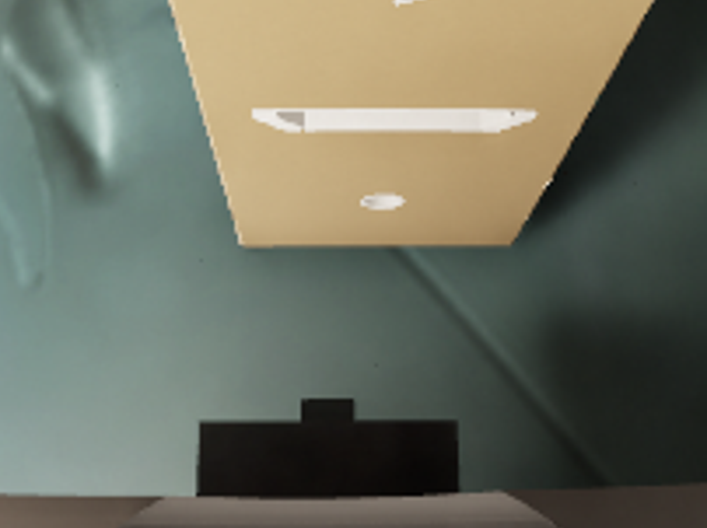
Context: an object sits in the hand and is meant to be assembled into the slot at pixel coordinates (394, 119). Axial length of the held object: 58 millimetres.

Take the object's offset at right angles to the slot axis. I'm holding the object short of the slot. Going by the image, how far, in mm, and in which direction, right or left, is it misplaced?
8.7 mm, left
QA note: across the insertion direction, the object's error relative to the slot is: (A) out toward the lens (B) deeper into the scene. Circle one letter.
A
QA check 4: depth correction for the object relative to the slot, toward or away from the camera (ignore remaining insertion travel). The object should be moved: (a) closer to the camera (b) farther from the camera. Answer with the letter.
b
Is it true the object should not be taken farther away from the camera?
No
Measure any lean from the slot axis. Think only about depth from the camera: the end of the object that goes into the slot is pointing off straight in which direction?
Away from the camera
